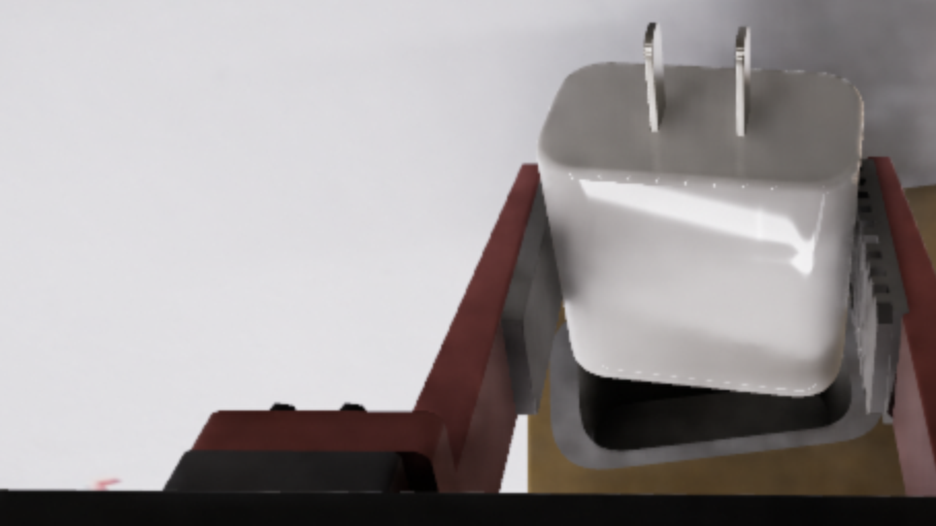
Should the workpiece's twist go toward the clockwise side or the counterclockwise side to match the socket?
counterclockwise
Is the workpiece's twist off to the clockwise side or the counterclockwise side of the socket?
clockwise
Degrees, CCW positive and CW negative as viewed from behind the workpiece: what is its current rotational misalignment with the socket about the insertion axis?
-15°
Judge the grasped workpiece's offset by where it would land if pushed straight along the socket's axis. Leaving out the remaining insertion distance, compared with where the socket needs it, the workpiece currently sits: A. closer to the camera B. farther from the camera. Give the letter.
A
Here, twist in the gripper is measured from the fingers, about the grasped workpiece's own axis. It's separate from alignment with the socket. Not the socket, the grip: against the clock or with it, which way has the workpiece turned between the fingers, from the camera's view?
with
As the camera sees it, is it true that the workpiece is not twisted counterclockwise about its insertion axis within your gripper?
Yes
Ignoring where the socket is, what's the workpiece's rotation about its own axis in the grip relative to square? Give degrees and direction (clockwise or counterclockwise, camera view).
8° clockwise
